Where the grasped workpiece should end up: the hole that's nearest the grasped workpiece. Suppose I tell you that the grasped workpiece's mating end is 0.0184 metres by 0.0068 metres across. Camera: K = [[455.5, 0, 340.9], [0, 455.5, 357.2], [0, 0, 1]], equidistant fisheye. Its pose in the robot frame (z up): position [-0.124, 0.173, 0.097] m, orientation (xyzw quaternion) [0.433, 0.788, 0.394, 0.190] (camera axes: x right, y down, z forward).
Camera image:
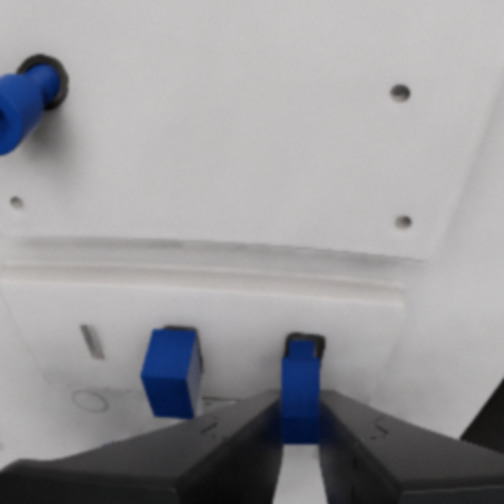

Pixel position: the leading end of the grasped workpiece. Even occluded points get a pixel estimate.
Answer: (302, 366)
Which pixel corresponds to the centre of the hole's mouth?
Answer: (303, 359)
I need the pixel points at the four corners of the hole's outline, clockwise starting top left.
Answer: (293, 337), (319, 339), (312, 379), (288, 377)
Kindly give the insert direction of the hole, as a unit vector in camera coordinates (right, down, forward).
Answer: [-0.04, -0.79, 0.62]
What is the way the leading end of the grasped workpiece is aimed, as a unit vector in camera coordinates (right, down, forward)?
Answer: [-0.05, -0.59, 0.81]
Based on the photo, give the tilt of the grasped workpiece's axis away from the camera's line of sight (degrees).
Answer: 37°
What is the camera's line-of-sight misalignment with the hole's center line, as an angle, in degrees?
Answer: 52°
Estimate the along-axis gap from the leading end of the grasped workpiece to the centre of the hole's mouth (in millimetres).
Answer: 3 mm
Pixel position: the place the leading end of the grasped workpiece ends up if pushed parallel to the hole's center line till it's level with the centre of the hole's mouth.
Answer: (302, 359)
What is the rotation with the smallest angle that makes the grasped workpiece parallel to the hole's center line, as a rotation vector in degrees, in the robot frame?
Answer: [-8, 13, 0]
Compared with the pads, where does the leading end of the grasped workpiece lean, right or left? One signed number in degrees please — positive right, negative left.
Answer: 0
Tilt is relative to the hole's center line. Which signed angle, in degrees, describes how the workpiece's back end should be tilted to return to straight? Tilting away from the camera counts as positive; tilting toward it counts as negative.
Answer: +16°
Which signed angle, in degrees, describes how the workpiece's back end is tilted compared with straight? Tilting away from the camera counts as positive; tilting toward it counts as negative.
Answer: -16°
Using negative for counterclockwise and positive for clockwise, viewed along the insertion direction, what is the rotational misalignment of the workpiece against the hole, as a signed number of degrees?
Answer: -6°
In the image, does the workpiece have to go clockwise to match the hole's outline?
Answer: Yes.
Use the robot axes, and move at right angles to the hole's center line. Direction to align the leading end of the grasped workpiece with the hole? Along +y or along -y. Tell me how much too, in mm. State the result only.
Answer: 0 mm
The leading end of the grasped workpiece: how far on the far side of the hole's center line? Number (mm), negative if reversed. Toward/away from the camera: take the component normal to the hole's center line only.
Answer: 0
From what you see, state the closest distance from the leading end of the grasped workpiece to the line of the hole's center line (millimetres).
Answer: 0 mm
